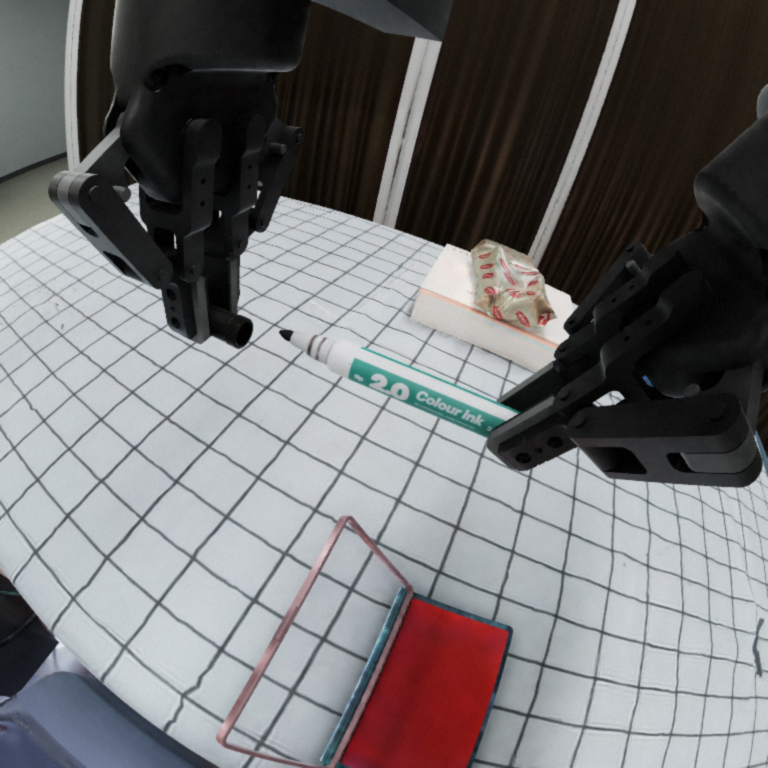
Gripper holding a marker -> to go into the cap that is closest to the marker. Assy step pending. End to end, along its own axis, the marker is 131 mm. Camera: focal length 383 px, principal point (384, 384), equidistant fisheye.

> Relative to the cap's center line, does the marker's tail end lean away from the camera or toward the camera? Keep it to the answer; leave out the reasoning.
away

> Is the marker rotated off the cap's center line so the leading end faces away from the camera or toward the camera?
toward
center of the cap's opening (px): (244, 334)
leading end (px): (279, 331)
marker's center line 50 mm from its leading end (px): (374, 370)
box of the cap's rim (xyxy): [236, 321, 251, 346]
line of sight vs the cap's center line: 60 degrees
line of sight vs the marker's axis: 66 degrees
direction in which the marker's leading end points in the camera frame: [-0.92, -0.38, 0.12]

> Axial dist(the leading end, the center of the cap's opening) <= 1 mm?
no
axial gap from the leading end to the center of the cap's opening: 16.9 mm
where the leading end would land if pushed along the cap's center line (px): (251, 320)
